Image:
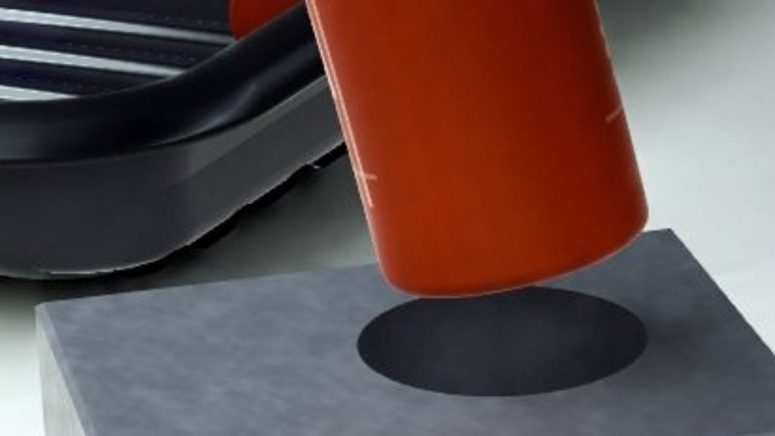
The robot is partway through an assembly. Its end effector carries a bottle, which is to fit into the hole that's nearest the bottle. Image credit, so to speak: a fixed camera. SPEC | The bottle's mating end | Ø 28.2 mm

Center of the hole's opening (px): (502, 339)
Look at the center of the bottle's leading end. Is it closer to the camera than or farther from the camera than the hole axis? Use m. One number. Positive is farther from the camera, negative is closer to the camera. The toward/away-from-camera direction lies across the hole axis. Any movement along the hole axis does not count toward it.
-0.0008
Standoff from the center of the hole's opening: 0.0092 m
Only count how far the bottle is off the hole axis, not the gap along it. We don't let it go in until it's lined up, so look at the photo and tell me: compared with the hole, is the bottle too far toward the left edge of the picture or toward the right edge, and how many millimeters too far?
Toward the right edge, 2.2 mm
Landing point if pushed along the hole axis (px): (523, 341)
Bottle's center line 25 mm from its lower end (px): (460, 27)
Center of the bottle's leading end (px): (521, 258)
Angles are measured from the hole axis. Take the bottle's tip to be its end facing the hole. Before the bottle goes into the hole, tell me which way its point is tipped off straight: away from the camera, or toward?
Toward
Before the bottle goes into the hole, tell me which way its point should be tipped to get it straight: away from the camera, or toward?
Away
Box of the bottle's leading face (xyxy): [391, 210, 651, 308]
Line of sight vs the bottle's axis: 75°
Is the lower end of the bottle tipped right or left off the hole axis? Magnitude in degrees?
Right, 13°
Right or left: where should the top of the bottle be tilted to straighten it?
right
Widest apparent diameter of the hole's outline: 292 px
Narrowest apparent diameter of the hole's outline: 111 px
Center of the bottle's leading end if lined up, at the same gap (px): (499, 256)
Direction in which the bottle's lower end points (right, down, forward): [0.27, 0.92, 0.28]
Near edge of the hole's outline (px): (503, 396)
